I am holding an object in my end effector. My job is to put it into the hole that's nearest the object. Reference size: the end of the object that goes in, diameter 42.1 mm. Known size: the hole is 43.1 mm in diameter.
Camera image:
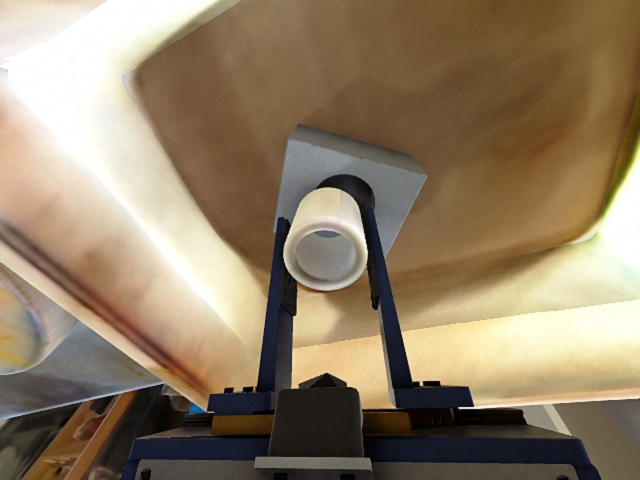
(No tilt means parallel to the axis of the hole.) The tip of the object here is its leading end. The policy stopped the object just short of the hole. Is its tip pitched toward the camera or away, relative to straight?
Its tip is pitched away from the camera.
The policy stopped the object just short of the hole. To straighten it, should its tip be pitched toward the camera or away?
Its tip should be pitched toward the camera.
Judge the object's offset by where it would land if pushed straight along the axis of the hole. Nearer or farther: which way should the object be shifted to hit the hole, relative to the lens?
Nearer
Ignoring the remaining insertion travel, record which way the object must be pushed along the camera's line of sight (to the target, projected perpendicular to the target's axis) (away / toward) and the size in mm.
Toward, 5 mm
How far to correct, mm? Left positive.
-9 mm
